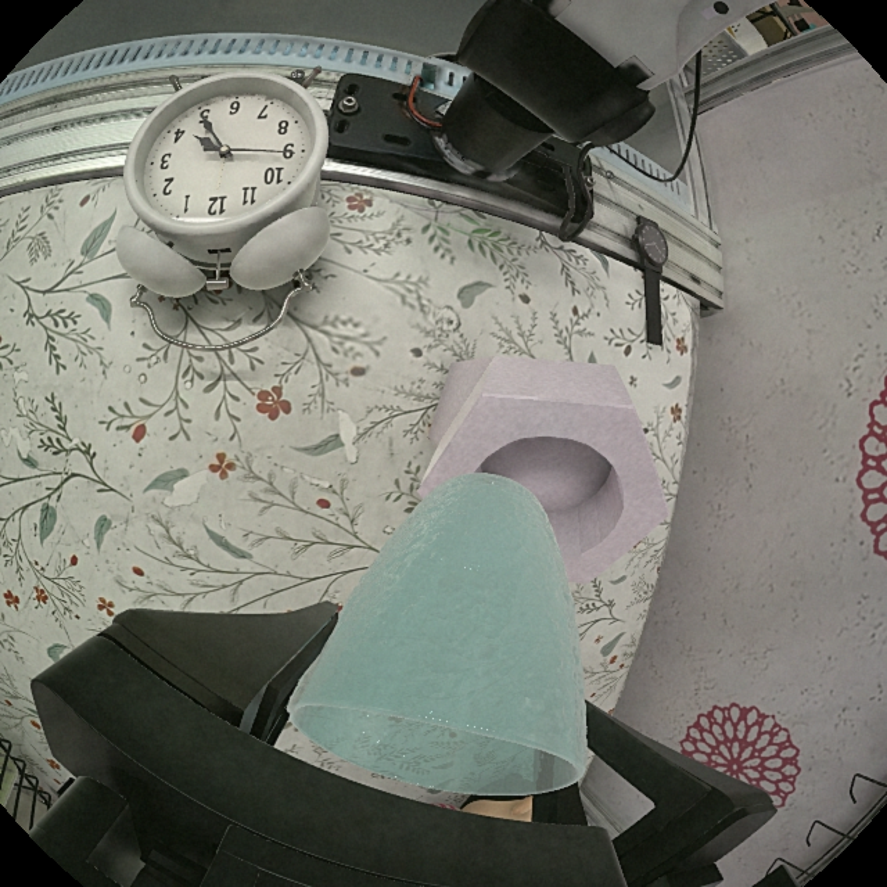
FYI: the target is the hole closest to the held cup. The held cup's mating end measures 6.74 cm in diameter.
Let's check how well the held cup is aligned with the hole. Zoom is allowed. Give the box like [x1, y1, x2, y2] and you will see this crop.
[170, 340, 650, 820]
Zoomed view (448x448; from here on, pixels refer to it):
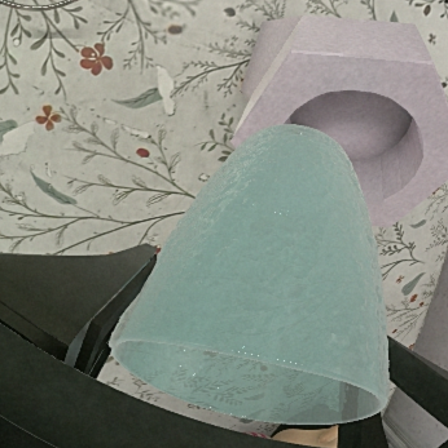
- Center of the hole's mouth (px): (350, 154)
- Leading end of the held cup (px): (293, 171)
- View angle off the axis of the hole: 39.3°
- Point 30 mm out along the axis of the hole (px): (348, 201)
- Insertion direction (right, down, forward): [0.22, -0.50, 0.83]
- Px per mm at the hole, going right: 2.1
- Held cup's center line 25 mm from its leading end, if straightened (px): (283, 212)
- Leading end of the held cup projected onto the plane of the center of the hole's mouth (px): (297, 152)
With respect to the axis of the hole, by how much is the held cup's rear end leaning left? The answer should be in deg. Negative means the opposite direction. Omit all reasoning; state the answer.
-1.0
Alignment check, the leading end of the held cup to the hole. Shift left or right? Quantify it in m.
0.0251 m right
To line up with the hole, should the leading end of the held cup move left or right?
Right
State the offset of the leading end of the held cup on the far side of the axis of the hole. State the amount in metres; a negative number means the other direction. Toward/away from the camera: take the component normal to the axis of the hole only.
0.0019
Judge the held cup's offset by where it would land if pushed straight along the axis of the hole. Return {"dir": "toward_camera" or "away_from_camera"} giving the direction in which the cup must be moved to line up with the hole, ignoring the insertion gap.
{"dir": "toward_camera"}
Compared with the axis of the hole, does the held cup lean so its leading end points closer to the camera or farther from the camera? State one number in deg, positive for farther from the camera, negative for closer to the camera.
1.2
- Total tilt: 1.6°
